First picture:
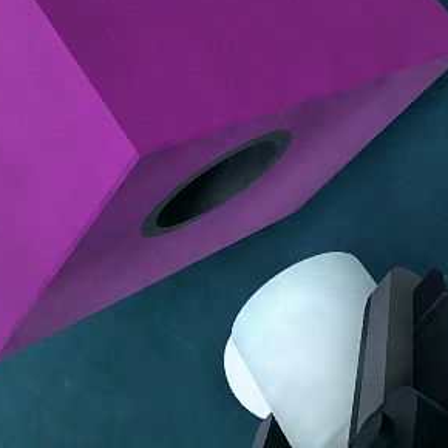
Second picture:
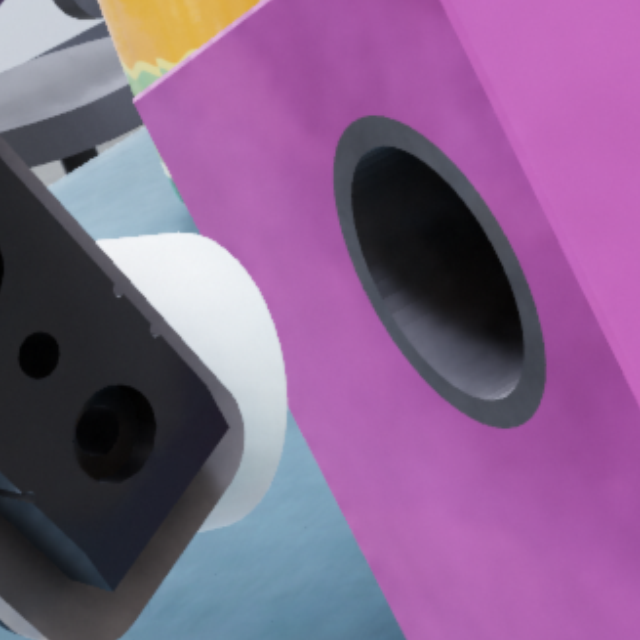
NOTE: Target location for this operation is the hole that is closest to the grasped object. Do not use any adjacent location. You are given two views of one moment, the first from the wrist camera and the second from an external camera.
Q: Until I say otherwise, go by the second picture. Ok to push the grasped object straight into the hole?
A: No. Tilt the grasped object's rear end 15° toward the bottom of the picture and 19° further from the camera, pivoting on its leading end. Move the grasped object 2.0 mm toward the bottom of the picture and 2.0 mm further from the camera. Then push it straight in.
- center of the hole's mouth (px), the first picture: [219, 184]
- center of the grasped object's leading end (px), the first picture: [298, 303]
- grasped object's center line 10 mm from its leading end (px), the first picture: [328, 350]
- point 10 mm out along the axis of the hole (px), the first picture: [250, 230]
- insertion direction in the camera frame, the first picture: [-0.58, -0.80, 0.17]
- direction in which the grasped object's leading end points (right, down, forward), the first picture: [-0.51, -0.65, 0.56]
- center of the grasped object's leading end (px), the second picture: [194, 380]
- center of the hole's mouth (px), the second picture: [434, 275]
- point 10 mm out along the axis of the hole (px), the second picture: [345, 323]
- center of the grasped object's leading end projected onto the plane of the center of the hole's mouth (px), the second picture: [432, 251]
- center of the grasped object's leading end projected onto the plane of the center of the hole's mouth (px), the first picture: [215, 182]
